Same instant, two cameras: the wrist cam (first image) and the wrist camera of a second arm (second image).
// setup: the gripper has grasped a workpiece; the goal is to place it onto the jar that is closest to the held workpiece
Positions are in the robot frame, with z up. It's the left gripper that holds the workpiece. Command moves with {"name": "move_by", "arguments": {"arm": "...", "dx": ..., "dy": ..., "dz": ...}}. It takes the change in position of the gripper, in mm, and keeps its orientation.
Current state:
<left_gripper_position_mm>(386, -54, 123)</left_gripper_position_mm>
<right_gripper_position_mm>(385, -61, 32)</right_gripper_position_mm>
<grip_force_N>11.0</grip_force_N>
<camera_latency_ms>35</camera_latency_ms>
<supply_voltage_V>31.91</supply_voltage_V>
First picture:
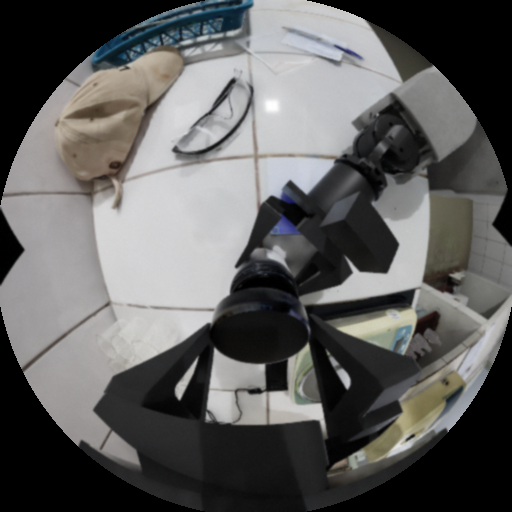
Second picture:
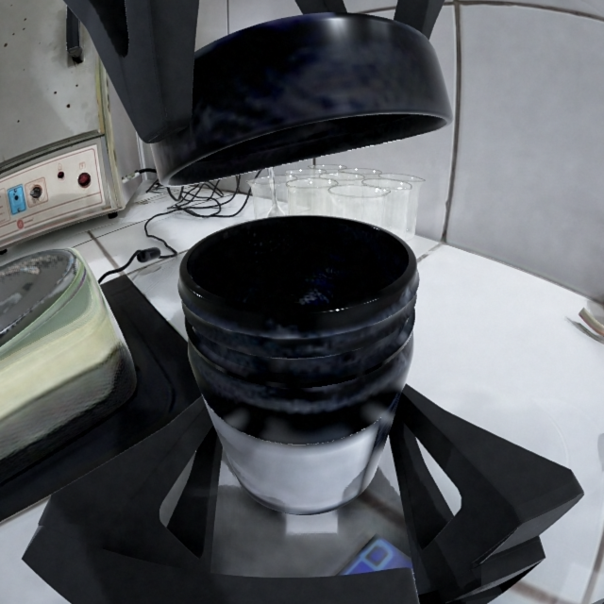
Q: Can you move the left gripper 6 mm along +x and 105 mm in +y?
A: {"name": "move_by", "arguments": {"arm": "left", "dx": 6, "dy": 105, "dz": 0}}
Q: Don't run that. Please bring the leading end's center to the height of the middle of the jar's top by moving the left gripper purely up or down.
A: {"name": "move_by", "arguments": {"arm": "left", "dx": 0, "dy": 0, "dz": -23}}
